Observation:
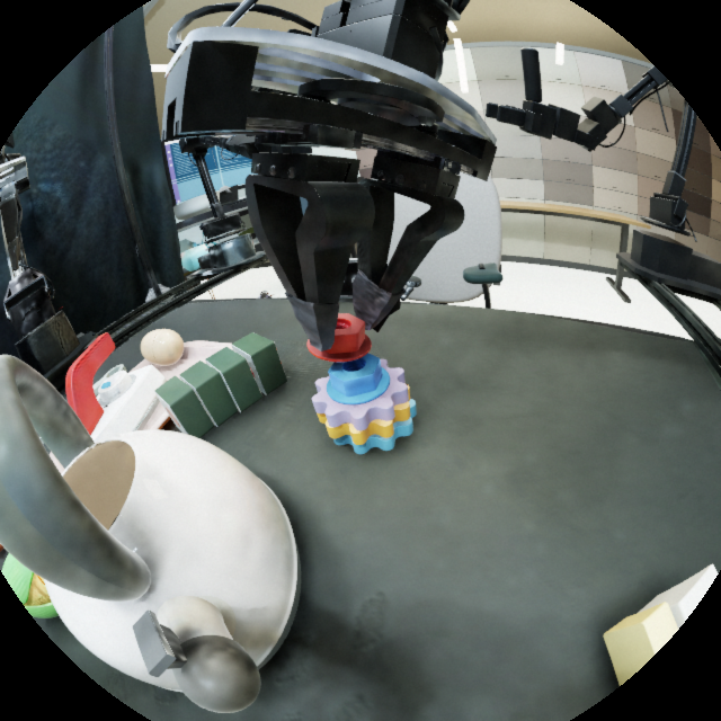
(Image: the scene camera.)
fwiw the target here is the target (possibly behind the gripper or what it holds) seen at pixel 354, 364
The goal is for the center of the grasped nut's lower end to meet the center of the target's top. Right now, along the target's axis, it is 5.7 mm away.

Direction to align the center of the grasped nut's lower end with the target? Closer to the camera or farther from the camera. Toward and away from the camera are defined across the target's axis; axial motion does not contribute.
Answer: Closer
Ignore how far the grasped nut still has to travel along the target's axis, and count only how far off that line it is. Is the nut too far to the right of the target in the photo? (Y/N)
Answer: N
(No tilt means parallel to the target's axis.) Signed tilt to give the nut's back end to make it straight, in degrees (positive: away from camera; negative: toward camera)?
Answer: +3°
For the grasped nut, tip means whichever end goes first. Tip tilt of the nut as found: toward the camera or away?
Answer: As found, the tip is tilted 3° away from the camera.
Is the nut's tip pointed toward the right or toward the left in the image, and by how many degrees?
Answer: Toward the left, 12°
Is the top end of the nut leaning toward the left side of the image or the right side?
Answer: Right side
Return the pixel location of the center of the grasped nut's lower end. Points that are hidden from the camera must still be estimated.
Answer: (339, 344)
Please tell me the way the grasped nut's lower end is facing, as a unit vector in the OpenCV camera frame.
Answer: [-0.05, 0.83, 0.56]
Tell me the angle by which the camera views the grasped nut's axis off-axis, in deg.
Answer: 59
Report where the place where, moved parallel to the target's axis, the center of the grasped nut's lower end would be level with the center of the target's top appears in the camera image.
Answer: (341, 353)
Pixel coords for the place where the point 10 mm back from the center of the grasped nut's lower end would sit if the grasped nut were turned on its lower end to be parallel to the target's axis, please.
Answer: (335, 328)
